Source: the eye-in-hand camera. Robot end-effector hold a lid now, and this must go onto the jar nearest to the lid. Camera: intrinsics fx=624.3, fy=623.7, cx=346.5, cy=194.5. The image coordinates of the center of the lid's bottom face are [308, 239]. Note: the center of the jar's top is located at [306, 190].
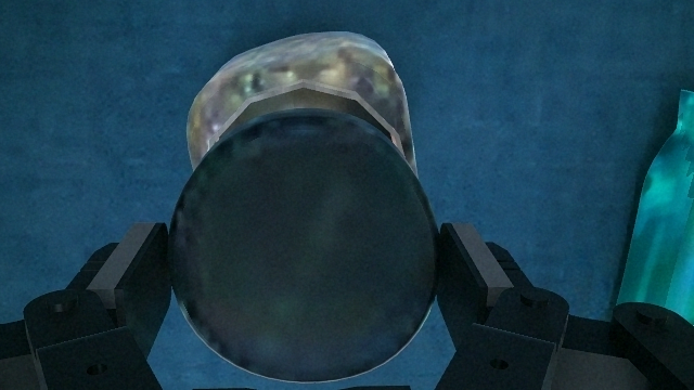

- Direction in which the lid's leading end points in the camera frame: [-0.06, -0.29, 0.95]
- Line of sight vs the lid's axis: 21 degrees

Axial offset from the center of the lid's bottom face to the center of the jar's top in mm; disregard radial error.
Hard to tell from nearly end-on: probably 14 to 33 mm. A side view would settle it.
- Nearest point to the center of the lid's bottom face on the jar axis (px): [306, 214]
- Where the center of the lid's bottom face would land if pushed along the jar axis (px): [308, 212]

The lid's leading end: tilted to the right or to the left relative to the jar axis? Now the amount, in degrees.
0 degrees

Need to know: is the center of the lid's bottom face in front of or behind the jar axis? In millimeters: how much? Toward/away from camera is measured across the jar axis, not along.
6.7 mm behind

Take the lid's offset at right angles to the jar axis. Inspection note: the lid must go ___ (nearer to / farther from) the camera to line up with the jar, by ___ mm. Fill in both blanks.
Nearer to, 6.7 mm

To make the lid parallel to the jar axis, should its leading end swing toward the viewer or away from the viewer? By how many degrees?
2 degrees away

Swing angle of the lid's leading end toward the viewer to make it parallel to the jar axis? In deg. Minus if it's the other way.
-2
